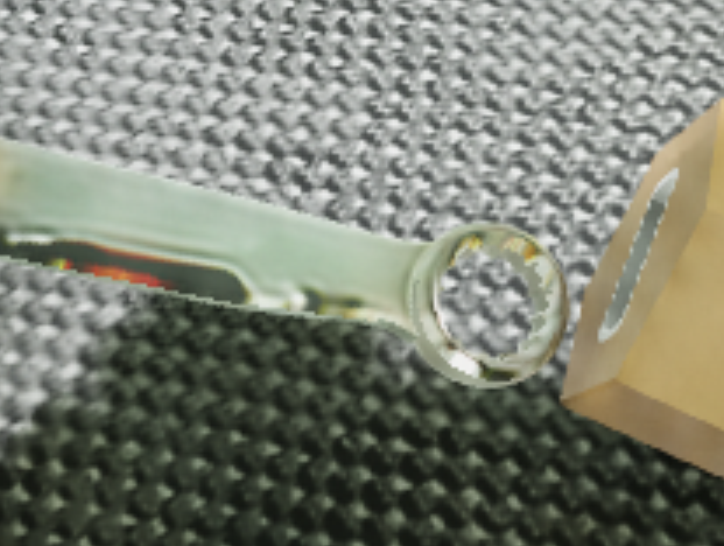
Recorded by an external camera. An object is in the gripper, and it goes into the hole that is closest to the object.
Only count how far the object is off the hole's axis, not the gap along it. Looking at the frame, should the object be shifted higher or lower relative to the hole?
Higher
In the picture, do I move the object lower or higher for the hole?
Move it higher in the picture.
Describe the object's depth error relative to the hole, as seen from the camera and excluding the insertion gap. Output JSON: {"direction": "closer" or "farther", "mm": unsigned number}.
{"direction": "farther", "mm": 4.5}
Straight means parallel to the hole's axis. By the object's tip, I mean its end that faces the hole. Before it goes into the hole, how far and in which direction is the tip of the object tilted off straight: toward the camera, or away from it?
9.9° away from the camera
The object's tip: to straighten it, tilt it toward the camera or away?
Toward, by 9.9°.
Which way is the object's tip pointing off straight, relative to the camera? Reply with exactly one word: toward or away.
away
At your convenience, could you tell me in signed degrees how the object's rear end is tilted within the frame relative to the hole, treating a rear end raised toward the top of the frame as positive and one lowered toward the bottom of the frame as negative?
-9.9°
